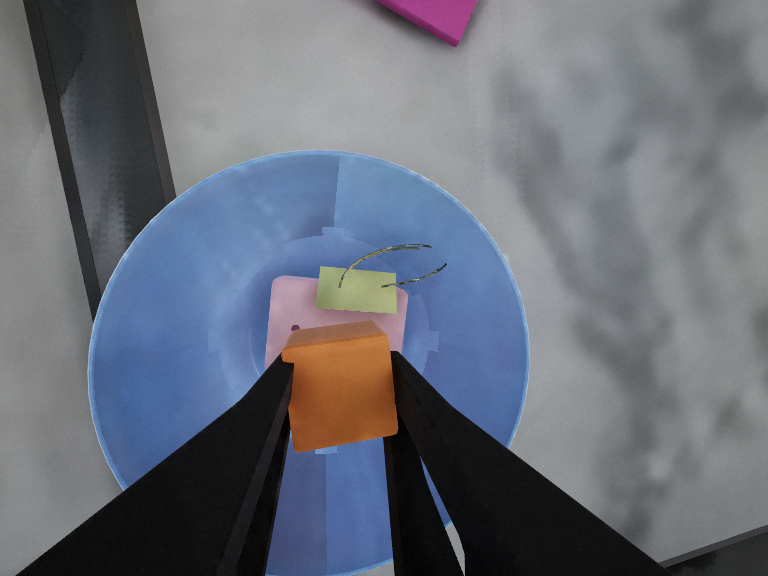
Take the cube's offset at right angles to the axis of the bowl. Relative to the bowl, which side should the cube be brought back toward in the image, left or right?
Left

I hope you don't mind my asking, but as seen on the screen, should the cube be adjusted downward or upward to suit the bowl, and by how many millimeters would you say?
Downward, 2.1 mm

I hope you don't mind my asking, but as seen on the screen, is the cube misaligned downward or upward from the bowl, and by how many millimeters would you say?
Upward, 2.1 mm
